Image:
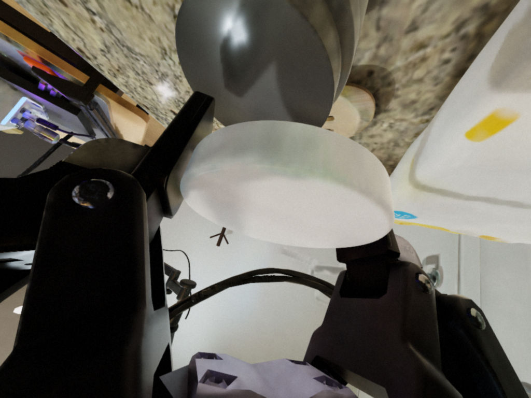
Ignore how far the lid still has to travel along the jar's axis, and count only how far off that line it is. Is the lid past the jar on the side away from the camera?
Yes
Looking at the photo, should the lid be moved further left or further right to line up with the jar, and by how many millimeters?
Further left, 22.9 mm
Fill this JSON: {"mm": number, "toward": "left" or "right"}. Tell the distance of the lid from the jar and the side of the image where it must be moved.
{"mm": 22.9, "toward": "left"}
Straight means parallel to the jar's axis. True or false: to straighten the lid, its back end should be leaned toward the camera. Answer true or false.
false
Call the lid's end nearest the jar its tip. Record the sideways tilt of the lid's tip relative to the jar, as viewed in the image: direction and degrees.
Left, 5°
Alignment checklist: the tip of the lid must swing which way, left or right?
right
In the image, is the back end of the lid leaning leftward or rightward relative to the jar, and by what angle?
Rightward, 5°
